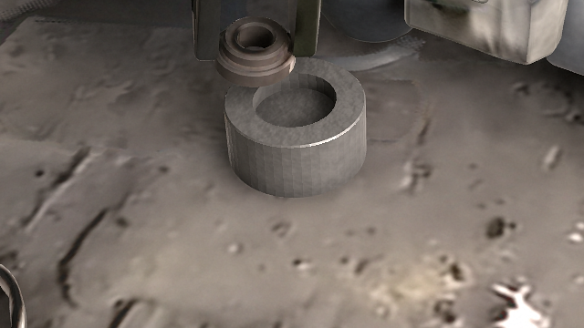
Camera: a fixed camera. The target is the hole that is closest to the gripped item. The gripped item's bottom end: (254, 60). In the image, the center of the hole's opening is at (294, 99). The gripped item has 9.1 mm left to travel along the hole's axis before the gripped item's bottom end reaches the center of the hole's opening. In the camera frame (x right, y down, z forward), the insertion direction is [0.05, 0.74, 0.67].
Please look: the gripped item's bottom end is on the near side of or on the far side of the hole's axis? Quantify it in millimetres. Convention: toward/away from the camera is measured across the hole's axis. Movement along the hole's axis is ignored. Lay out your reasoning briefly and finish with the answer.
Leading end at (254, 60), hole at (294, 99)
Gap along the axis ≈ 9.1 mm
Pushed straight in, it lands at (256, 83)
Its miss has a component of 18.5 px to the far side
Scale that way ≈ 2.03 px/mm
Offset = 18.5 / 2.03 = 9.1 mm
Answer: far side, 9.1 mm

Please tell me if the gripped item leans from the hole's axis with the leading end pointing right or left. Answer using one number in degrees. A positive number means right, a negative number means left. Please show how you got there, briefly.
Leading end at (254, 60)
10 mm back along its center line: (255, 35)
If it were straight, that would be at (252, 34)
The difference has a component of 3.1 px right
At about 3.33 px/mm, that's 3.1 / 3.33 = 0.9 mm
Its tail end leans asin(0.9 / 10) = 5° that way, so its leading end points left
Answer: -5

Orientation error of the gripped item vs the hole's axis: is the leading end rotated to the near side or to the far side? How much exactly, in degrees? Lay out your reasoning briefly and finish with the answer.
Leading end at (254, 60)
10 mm back along its center line: (255, 35)
If it were straight, that would be at (252, 34)
The difference has a component of 1.9 px to the near side
At about 1.97 px/mm, that's 1.9 / 1.97 = 1.0 mm
Its tail end leans asin(1.0 / 10) = 6° that way, so its leading end points to the far side
Answer: far side, 6°
